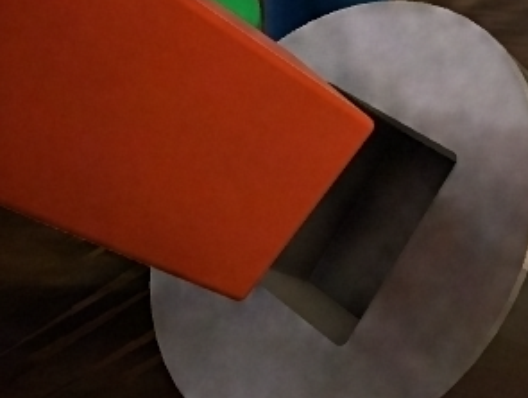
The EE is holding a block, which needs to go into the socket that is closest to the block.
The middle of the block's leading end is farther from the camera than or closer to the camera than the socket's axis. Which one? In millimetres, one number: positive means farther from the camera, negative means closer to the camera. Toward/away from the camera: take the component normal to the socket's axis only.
2
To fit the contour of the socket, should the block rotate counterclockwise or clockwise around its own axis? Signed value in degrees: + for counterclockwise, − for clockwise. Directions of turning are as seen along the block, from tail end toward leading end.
6.4
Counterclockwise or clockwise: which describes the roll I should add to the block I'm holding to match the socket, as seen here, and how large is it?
Counterclockwise, 6.4°.
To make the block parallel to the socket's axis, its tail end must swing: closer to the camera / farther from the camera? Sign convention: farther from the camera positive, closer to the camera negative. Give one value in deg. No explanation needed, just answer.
-12.1
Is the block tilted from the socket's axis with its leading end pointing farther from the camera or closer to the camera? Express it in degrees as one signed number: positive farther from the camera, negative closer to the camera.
-12.1
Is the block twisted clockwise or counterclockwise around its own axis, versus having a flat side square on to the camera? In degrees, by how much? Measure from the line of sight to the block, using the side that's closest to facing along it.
Clockwise, 10.1 deg
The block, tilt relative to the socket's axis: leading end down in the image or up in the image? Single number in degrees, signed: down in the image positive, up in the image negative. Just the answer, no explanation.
2.4
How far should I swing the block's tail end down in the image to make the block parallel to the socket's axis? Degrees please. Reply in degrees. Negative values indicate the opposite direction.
2.4
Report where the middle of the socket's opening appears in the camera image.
(332, 203)
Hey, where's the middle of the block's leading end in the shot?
(270, 168)
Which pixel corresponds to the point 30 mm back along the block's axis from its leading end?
(86, 66)
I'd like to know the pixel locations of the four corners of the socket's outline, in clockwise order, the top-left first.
(324, 79), (460, 156), (342, 349), (213, 247)
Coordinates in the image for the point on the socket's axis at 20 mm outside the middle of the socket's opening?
(246, 161)
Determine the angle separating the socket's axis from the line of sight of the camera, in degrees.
40.5 deg
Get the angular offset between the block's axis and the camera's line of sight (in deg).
56.7 deg
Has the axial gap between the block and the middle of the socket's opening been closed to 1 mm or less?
No
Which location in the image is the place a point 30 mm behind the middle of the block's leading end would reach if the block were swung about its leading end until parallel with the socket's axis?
(105, 87)
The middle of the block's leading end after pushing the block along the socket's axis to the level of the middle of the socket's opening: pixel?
(325, 195)
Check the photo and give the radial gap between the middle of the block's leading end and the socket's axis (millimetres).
2 mm
